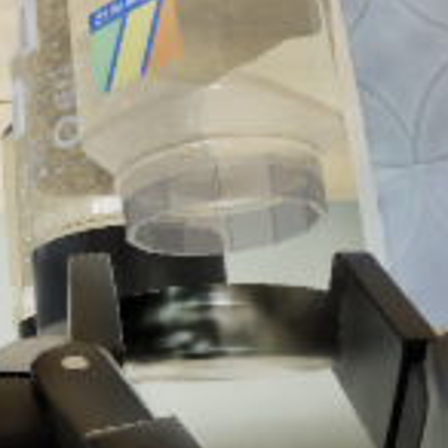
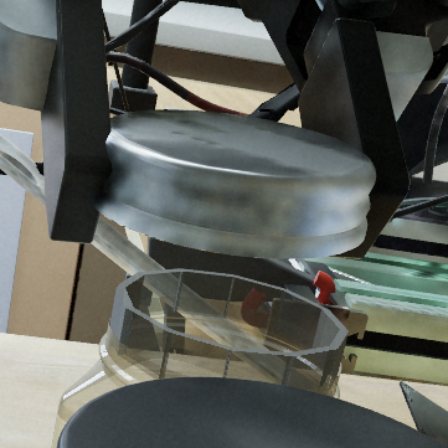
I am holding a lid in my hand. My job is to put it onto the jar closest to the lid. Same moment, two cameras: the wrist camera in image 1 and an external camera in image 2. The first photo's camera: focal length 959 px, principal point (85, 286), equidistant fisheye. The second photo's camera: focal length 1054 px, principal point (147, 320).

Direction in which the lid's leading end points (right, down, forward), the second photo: [-0.12, 0.92, 0.38]
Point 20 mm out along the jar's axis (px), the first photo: (238, 332)
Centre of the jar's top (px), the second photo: (231, 308)
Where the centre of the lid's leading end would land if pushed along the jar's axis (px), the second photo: (207, 301)
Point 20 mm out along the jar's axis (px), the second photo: (256, 189)
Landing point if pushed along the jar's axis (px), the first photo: (210, 226)
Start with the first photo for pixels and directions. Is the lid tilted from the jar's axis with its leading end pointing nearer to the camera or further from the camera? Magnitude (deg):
Nearer, 1°
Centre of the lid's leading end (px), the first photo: (219, 307)
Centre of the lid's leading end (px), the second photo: (226, 211)
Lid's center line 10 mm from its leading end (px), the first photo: (221, 361)
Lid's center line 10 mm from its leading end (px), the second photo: (236, 150)
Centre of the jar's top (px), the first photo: (226, 228)
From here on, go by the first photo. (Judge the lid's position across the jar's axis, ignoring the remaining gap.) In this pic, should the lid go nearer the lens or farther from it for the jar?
Farther
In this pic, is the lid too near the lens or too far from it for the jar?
Too near
